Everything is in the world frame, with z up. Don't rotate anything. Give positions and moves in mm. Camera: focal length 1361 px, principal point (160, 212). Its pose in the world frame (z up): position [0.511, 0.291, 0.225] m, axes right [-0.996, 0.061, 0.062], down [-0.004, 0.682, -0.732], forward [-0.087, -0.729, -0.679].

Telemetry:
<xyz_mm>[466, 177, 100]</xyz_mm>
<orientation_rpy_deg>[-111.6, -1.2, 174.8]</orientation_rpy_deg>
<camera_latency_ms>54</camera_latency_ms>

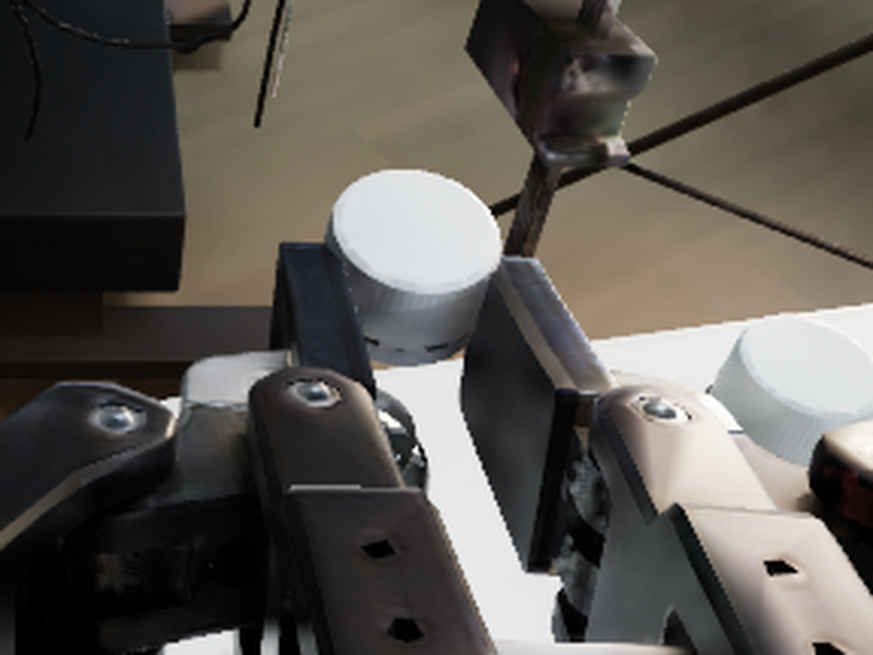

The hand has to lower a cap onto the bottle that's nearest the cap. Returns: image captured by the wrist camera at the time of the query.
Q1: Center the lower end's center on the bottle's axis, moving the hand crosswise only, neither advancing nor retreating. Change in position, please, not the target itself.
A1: [-1, -2, 0]
